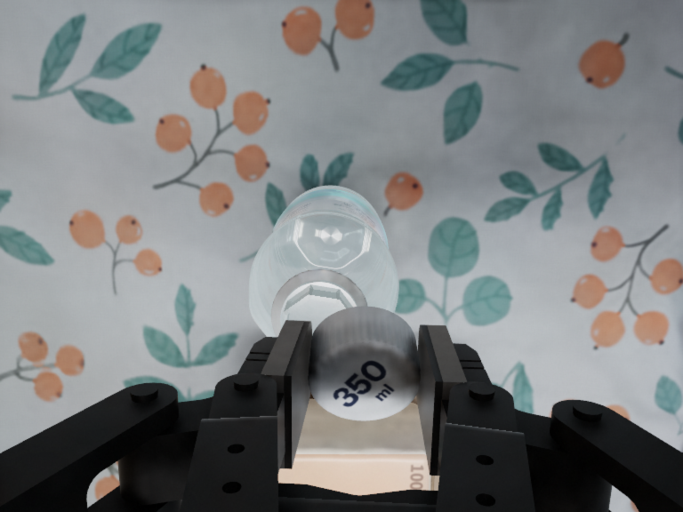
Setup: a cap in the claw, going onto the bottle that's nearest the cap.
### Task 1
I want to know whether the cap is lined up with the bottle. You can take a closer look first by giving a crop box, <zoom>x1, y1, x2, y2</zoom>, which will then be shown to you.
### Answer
<zoom>250, 192, 570, 512</zoom>
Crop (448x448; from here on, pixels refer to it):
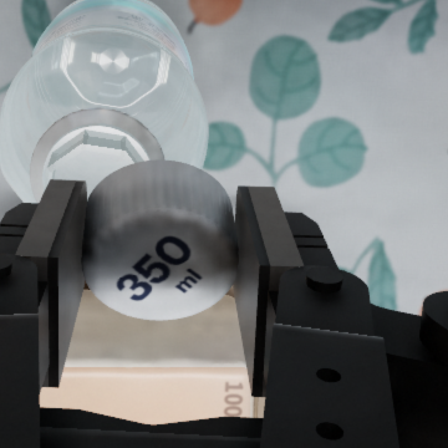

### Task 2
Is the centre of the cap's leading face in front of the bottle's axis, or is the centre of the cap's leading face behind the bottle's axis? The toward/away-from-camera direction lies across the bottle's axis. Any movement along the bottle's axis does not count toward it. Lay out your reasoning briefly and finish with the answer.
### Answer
Leading end at (158, 216), bottle at (95, 196)
Gap along the axis ≈ 15.0 mm
Pushed straight on, it lands at (156, 190)
Its miss has a component of 7.2 px toward the viewer
Scale that way ≈ 4.34 px/mm
Offset = 7.2 / 4.34 = 1.7 mm
Answer: In front

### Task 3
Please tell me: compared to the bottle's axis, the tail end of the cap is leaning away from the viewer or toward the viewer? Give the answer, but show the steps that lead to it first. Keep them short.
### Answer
If it were straight, the cap would be seen about 22° from end-on
It's seen about 43° from end-on
Its tail end leans 43 - 22 = 21° away from the viewer, so its leading end points toward the viewer
Answer: Away

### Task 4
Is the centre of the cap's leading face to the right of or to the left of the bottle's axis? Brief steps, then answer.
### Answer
Leading end at (158, 216), bottle at (95, 196)
Gap along the axis ≈ 15.0 mm
Pushed straight on, it lands at (156, 190)
Its miss has a component of 60.7 px to the right
Scale that way ≈ 4.58 px/mm
Offset = 60.7 / 4.58 = 13.3 mm
Answer: Right
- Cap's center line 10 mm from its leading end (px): (159, 253)
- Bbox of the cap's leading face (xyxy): [84, 159, 232, 268]
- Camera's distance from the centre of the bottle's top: 17.8 cm
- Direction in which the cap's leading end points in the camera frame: [0.00, -0.56, 0.83]
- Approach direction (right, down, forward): [0.01, -0.22, 0.98]
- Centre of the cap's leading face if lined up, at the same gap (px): (92, 222)
